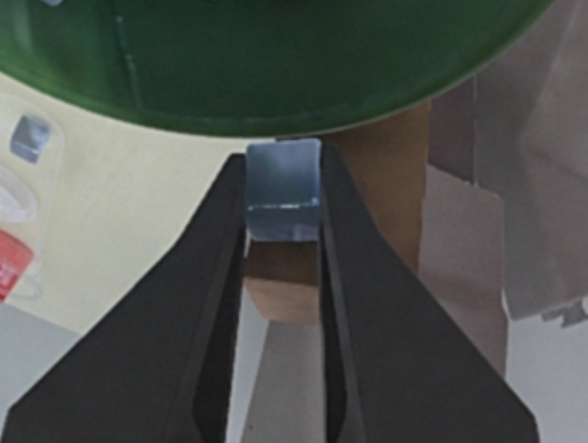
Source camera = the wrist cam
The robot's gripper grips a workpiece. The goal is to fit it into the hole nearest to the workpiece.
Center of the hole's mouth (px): [326, 209]
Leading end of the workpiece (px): [292, 208]
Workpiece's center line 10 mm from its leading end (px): [286, 189]
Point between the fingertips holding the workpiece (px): [283, 166]
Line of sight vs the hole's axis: 28°
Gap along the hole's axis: 9.1 mm
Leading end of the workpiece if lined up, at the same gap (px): [323, 192]
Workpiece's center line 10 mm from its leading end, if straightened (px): [287, 188]
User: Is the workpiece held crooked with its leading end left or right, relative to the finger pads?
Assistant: Right
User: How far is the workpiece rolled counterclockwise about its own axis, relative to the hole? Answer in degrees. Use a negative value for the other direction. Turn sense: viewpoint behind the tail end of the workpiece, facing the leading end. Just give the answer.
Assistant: 9
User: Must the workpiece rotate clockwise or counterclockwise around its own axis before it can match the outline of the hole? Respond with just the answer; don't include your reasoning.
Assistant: Clockwise
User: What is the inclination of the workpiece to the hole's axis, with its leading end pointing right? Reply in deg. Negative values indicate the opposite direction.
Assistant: 2
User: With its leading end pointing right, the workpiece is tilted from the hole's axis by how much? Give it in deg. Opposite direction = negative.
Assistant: 2
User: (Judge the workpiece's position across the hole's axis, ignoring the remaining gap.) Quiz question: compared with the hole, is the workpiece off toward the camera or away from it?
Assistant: Toward it
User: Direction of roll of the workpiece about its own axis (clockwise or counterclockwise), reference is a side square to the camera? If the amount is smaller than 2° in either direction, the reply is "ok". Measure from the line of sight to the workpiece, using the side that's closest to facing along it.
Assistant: Clockwise
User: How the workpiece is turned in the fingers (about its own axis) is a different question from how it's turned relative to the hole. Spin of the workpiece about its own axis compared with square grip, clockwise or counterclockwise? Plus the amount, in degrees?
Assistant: 1° clockwise
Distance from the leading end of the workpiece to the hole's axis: 8.4 mm
